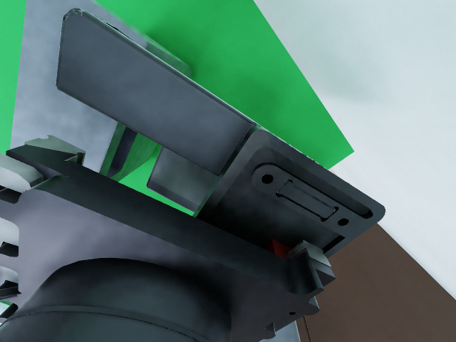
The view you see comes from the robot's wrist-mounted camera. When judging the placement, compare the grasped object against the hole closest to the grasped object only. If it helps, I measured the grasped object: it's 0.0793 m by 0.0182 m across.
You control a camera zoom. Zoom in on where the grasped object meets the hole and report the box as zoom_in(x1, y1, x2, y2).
zoom_in(40, 40, 230, 230)
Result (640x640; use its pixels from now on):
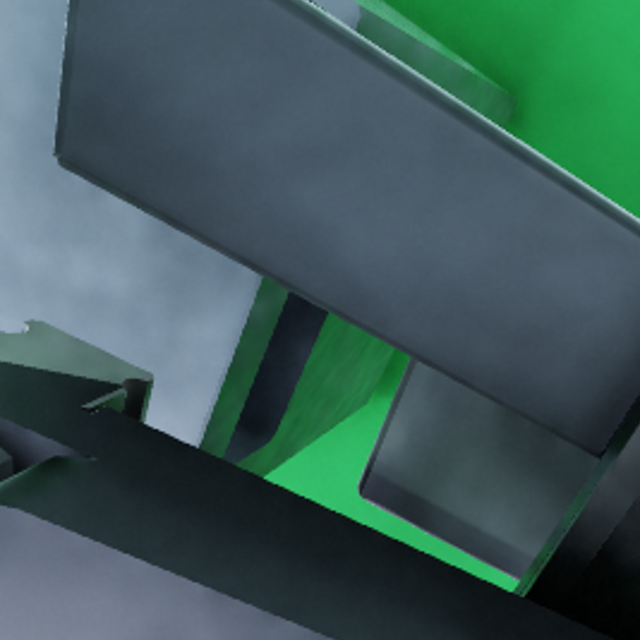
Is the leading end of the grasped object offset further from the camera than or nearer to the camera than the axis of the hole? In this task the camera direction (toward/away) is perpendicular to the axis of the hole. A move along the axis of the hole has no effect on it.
Further
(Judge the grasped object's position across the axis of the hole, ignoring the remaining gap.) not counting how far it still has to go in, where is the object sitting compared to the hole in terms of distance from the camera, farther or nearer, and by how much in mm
farther, 16.5 mm
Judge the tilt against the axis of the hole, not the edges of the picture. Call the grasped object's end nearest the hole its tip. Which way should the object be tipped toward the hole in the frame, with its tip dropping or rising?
rising
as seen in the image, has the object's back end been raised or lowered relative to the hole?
it's been raised.
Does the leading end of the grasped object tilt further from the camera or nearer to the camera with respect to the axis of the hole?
Further
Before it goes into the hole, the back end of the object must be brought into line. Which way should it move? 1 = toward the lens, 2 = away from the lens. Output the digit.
2
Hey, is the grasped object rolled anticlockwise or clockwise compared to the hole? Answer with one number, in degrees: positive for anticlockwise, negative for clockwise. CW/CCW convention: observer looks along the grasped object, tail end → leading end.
5
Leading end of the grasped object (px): (414, 365)
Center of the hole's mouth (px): (305, 315)
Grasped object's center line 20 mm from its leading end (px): (487, 406)
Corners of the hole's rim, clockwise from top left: (354, 127), (404, 137), (272, 440), (215, 477)
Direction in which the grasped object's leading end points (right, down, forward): [-0.85, -0.50, -0.14]
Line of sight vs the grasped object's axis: 77°
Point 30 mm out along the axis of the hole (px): (433, 392)
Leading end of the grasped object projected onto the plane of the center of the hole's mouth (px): (337, 318)
